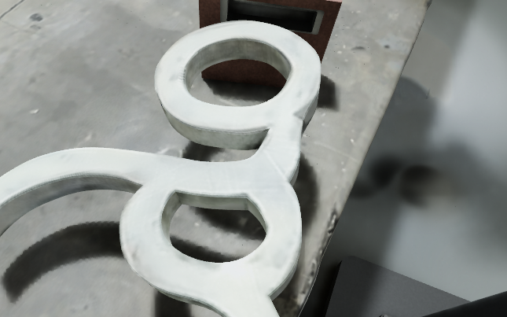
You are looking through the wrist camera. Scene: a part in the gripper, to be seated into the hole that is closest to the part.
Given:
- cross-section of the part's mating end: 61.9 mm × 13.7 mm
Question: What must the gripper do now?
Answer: Roll the part 10 degrees clockwise, as seen from its back end. Shift the part 21.4 mm to the right and 7.3 mm further from the camera. Then slide it straight in.
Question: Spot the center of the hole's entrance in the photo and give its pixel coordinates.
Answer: (271, 16)
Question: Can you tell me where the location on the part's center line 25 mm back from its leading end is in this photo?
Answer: (235, 57)
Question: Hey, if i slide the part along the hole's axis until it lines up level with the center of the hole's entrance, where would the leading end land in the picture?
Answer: (241, 2)
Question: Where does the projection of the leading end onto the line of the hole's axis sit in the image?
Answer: (269, 44)
